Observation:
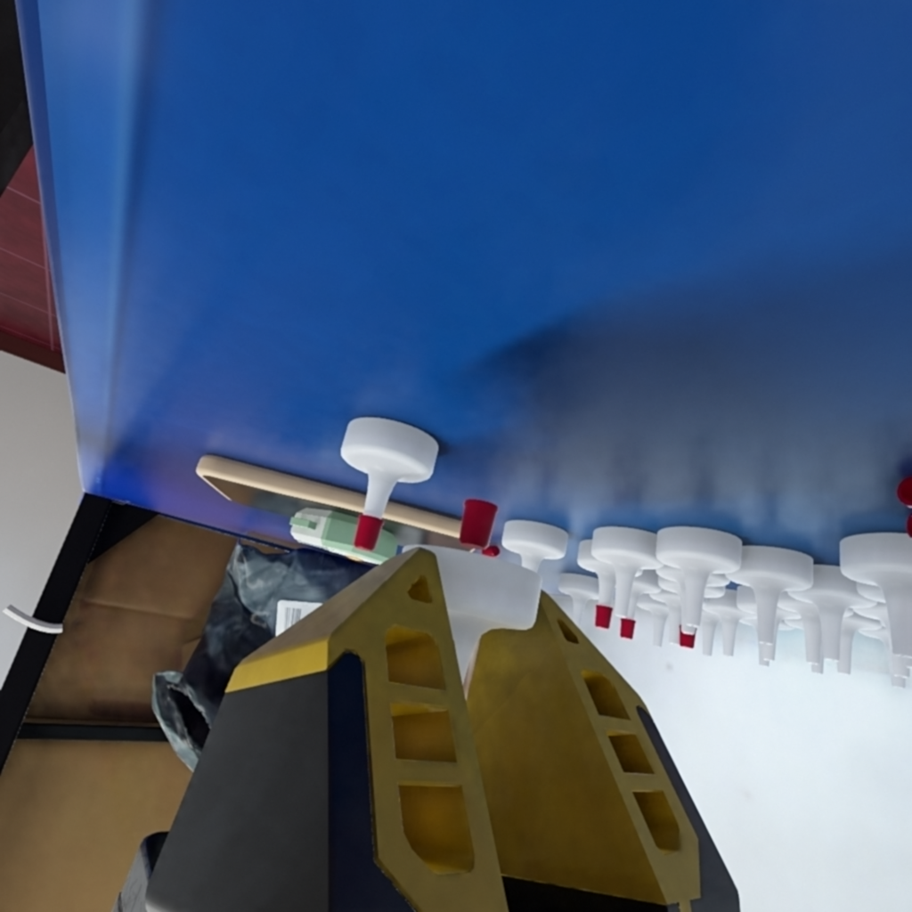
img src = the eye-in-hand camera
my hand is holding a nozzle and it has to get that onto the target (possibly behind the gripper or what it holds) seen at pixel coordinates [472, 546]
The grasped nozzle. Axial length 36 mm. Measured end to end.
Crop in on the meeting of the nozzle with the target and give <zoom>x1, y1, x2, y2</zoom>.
<zoom>380, 480, 600, 700</zoom>
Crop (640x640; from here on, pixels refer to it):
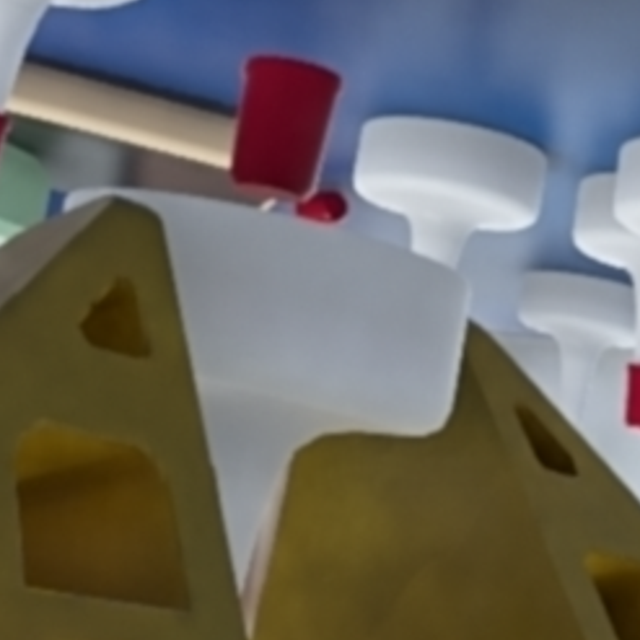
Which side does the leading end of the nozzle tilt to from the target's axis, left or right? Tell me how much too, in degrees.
right, 0.4°
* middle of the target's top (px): [269, 193]
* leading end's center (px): [267, 243]
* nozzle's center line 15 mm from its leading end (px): [226, 439]
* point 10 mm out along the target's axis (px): [244, 316]
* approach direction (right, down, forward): [0.21, -0.92, 0.32]
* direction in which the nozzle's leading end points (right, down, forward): [0.22, -0.92, 0.32]
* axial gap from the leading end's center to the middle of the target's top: 4 mm
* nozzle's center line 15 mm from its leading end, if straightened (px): [227, 440]
